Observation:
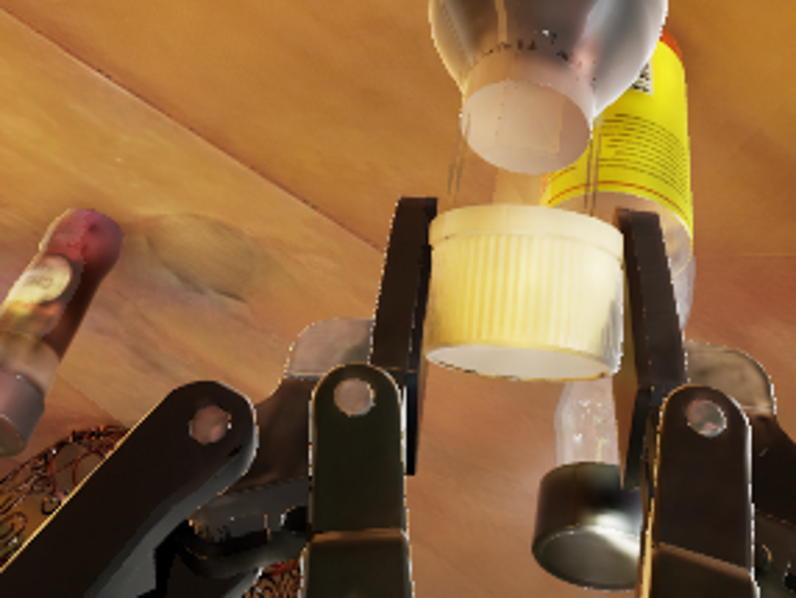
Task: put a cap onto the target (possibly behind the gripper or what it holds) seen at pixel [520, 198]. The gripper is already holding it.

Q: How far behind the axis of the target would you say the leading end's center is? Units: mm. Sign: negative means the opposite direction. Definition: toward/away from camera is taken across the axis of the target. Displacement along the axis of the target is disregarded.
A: -1
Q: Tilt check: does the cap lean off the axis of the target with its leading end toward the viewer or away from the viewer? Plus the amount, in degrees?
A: 22° toward
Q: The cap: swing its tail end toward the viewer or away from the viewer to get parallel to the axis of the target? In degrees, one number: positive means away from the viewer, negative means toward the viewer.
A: -22
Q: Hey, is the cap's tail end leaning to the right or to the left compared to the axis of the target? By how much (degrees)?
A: 5° right
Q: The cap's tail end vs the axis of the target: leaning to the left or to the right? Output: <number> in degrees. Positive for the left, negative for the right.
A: -5
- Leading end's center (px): (525, 235)
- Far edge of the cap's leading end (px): (518, 261)
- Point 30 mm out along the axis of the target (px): (497, 356)
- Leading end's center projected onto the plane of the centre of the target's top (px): (530, 197)
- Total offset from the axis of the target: 2 mm
